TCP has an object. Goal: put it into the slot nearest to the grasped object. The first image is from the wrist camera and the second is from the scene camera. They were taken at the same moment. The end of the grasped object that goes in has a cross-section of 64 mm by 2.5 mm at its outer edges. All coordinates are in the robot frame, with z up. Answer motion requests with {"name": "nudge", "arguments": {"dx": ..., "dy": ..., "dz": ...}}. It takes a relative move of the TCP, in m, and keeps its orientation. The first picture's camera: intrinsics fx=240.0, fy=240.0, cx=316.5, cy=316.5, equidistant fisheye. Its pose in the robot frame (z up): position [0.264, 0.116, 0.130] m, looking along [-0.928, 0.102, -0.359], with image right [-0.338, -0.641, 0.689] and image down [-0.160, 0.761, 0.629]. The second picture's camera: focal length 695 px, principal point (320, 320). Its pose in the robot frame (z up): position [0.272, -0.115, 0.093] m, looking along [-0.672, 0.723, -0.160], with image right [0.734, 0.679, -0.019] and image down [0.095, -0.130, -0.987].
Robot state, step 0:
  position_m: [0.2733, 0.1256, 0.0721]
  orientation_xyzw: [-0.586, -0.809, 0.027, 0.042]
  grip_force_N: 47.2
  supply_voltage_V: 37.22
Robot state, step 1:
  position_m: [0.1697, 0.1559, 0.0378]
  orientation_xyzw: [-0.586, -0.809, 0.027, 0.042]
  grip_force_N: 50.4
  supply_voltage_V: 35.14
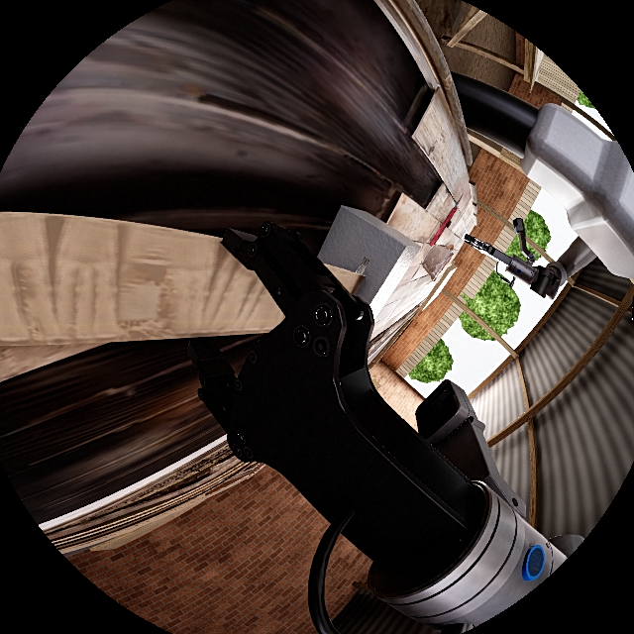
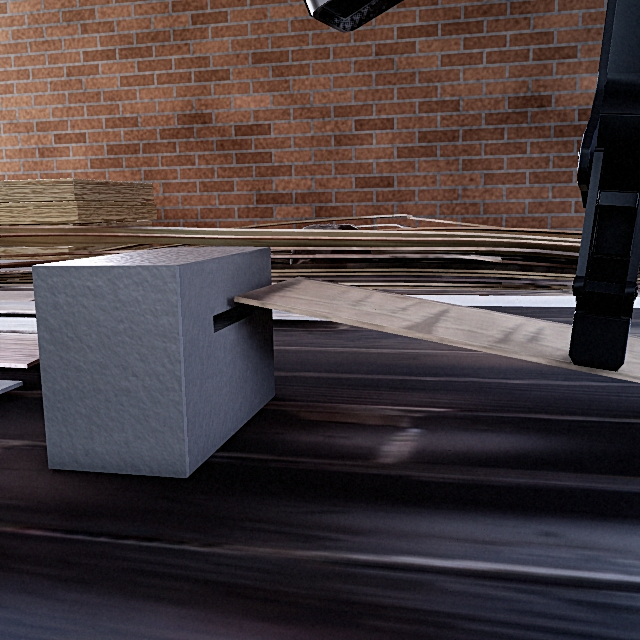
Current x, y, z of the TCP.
[0.1697, 0.1559, 0.0378]
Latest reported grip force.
50.4 N
